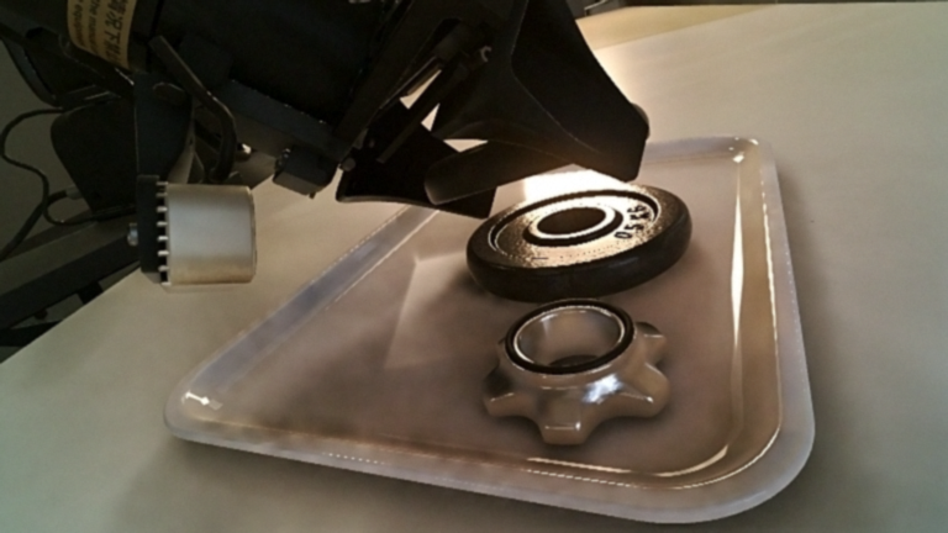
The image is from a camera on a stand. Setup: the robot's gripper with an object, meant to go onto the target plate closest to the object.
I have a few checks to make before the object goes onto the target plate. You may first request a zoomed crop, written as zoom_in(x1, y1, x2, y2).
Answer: zoom_in(380, 0, 900, 520)
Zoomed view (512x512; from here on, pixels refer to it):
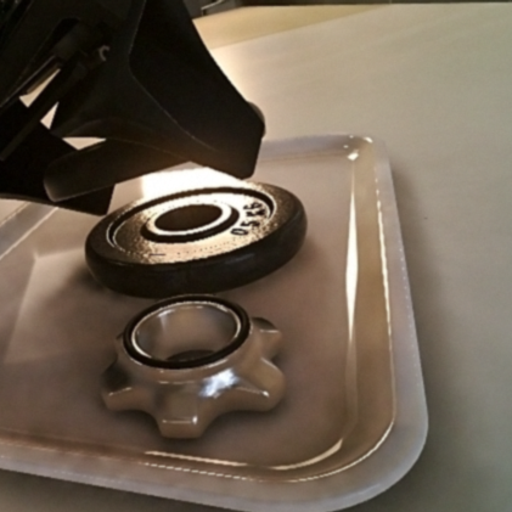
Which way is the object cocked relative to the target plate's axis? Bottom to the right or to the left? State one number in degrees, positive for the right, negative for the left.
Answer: +5.3
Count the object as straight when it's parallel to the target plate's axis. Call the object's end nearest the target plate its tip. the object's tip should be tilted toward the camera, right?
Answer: no
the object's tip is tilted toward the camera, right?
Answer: yes
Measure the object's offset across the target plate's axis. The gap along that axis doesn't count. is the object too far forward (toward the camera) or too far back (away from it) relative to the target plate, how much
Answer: too far back, 6.5 mm
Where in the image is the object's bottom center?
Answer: [155, 170]
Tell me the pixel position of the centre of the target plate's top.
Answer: [189, 216]
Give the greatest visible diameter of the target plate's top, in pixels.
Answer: 217 px
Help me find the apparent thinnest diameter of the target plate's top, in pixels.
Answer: 78 px
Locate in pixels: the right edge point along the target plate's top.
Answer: [297, 195]
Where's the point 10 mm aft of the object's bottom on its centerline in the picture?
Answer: [149, 147]
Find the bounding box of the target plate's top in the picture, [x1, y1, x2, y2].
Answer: [87, 179, 300, 264]
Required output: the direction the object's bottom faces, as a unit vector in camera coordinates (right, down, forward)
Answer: [0.29, 0.95, 0.14]
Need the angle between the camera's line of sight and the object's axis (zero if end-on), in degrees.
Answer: 89.4°
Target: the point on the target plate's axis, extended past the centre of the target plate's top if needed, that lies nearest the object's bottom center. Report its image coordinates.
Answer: [181, 170]
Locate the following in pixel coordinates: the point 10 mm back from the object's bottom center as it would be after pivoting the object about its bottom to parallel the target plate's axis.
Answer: [151, 148]
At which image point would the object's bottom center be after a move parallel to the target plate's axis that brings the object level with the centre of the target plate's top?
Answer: [164, 215]
